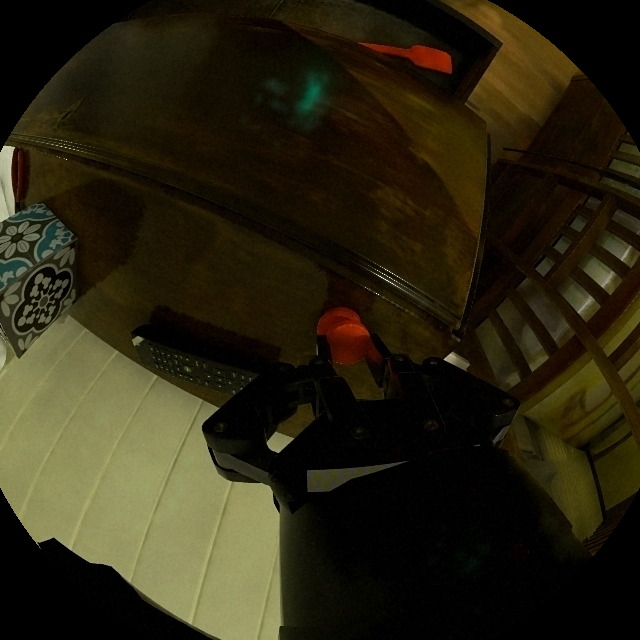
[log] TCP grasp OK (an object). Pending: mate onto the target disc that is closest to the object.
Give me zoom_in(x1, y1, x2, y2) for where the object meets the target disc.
zoom_in(320, 270, 420, 370)
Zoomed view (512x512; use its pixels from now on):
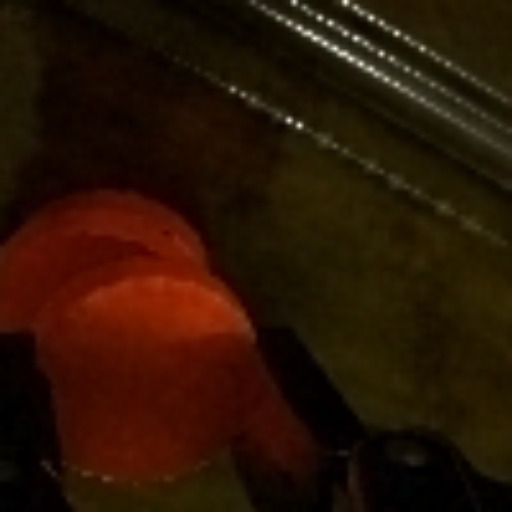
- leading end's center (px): (138, 360)
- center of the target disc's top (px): (91, 321)
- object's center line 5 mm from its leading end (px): (143, 379)
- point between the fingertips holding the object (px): (136, 394)
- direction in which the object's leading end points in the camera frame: [-0.05, -0.43, 0.90]
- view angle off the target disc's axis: 39.9°
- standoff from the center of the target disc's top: 14 mm
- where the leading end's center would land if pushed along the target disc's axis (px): (142, 295)

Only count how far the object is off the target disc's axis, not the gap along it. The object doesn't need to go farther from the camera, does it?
Yes, it does.

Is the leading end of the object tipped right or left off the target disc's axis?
left

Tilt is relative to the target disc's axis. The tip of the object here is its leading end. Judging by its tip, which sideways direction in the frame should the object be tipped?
Right

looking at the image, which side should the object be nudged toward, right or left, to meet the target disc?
left

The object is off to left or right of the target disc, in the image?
Right

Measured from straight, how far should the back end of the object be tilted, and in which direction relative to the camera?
11.8°, away from the camera

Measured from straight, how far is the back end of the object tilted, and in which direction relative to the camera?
11.8°, toward the camera
